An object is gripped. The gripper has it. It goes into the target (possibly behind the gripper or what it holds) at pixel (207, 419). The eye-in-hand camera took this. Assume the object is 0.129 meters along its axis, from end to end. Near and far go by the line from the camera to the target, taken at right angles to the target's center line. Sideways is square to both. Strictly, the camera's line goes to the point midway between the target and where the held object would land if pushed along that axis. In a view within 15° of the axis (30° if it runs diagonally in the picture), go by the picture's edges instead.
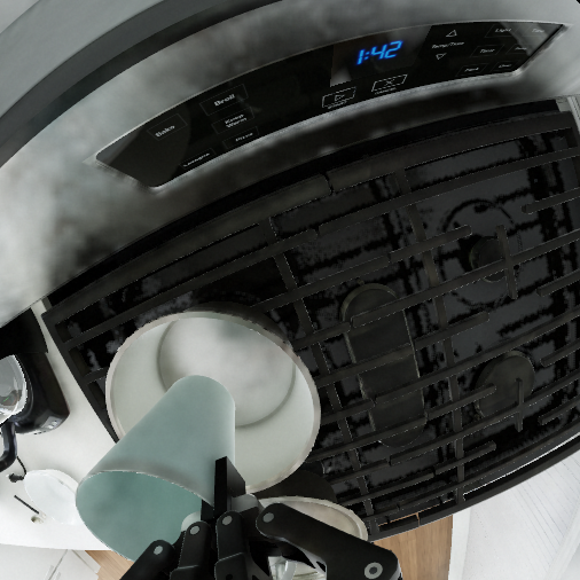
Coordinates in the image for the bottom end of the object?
(201, 404)
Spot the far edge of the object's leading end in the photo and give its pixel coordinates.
(191, 428)
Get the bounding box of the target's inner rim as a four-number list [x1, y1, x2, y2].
[111, 317, 314, 493]
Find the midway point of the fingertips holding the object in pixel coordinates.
(225, 475)
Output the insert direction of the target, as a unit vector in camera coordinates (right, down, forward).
[0.15, -0.35, 0.92]
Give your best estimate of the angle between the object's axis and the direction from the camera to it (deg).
34
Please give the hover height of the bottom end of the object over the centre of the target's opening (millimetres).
3.3
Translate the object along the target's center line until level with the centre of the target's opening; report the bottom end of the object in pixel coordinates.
(202, 402)
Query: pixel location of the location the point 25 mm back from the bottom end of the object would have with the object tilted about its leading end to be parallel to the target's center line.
(193, 420)
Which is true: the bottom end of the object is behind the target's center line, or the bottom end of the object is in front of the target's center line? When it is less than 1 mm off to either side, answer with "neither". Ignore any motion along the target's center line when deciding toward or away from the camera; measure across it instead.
In front
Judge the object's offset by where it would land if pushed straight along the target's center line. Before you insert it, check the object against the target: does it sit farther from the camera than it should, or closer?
Closer
